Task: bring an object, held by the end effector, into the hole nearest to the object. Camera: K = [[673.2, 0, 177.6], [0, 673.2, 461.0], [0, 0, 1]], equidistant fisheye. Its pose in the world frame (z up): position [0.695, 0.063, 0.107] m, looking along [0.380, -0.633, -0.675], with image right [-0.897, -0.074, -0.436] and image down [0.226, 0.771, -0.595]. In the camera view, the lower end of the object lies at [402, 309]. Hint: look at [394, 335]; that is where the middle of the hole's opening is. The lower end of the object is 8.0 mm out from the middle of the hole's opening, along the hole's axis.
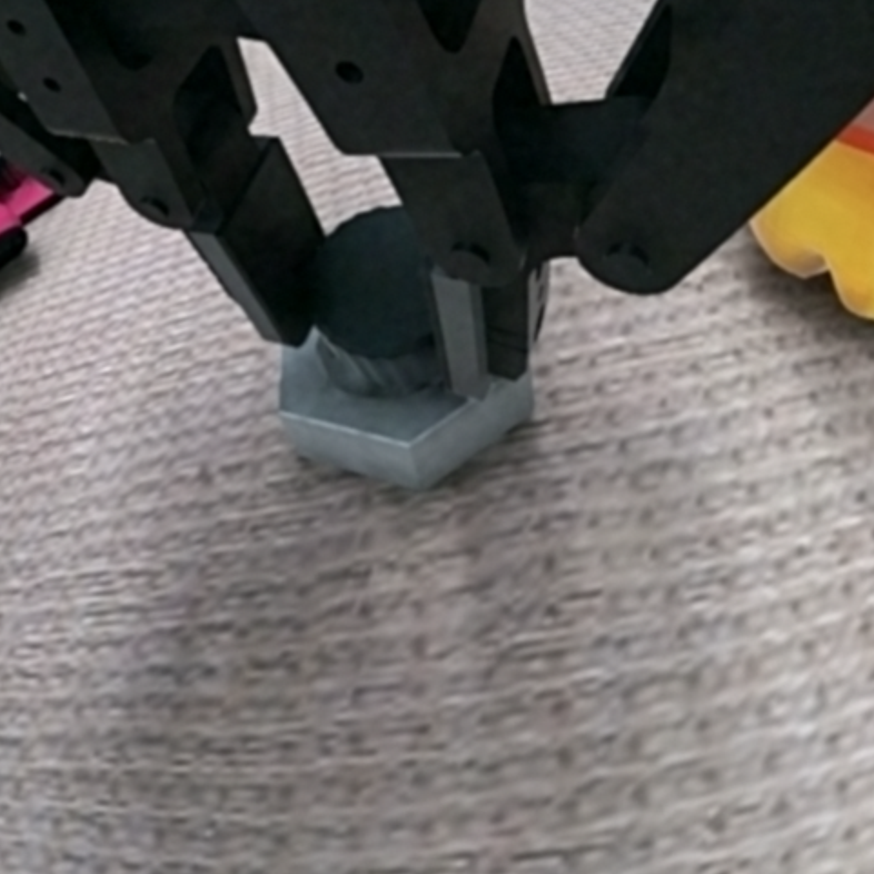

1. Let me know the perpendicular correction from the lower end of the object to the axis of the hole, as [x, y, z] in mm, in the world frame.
[3.1, -2.5, 0.0]
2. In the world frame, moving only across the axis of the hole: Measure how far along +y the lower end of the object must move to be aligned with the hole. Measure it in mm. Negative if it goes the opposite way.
-3
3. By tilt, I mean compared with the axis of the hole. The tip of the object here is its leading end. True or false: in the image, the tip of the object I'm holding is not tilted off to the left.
True
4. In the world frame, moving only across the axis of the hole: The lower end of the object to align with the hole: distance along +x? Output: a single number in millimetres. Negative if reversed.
3
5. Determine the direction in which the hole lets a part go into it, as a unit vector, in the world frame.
[0.00, 0.00, -1.00]
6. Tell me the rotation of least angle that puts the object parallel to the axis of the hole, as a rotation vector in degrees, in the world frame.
[24, -5, 0]
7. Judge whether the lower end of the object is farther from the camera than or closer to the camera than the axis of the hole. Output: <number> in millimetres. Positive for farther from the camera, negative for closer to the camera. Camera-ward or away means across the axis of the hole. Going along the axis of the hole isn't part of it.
-3
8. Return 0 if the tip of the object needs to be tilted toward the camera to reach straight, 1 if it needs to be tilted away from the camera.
0
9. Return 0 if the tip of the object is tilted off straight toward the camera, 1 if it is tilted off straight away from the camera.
1
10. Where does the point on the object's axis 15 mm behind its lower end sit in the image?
[383, 275]
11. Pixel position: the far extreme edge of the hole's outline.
[380, 286]
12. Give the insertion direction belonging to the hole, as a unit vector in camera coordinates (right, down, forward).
[0.44, 0.60, 0.67]
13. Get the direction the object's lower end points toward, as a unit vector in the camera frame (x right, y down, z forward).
[0.50, 0.21, 0.84]
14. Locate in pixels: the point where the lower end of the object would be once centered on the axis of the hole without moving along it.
[385, 306]
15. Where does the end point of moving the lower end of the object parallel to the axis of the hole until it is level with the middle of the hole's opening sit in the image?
[410, 339]
